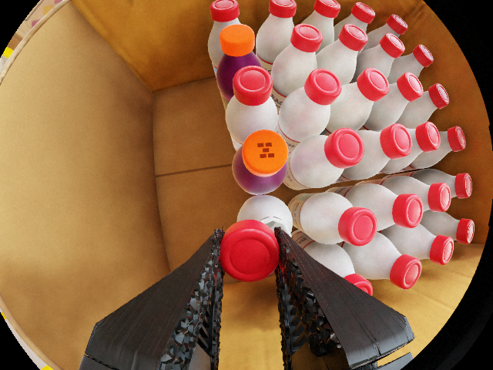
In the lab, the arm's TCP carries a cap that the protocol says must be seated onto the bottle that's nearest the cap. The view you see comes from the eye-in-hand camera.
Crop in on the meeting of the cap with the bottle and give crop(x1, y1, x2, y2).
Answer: crop(190, 170, 320, 300)
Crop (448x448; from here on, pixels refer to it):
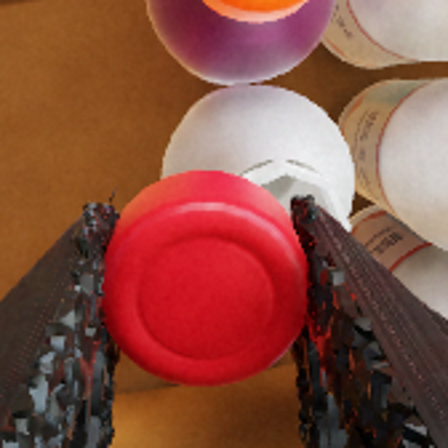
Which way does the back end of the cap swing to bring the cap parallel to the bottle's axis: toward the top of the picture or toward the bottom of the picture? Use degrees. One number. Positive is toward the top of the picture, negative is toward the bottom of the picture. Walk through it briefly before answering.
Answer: Leading end at (204, 263)
10 mm back along its center line: (204, 289)
If it were straight, that would be at (204, 282)
The difference has a component of 7.8 px toward the bottom of the picture
At about 6.87 px/mm, that's 7.8 / 6.87 = 1.1 mm
Its back end leans asin(1.1 / 10) = 6° that way, so its leading end points toward the top of the picture
=> 6
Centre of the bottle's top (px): (286, 230)
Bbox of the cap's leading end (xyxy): [107, 170, 300, 346]
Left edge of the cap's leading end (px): (107, 261)
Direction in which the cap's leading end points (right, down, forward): [0.00, -0.06, 1.00]
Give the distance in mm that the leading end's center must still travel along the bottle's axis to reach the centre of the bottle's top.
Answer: Hard to tell from nearly end-on: about 13 to 26 mm. A look from the side would settle it.
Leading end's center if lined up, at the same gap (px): (303, 259)
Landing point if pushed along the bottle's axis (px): (203, 232)
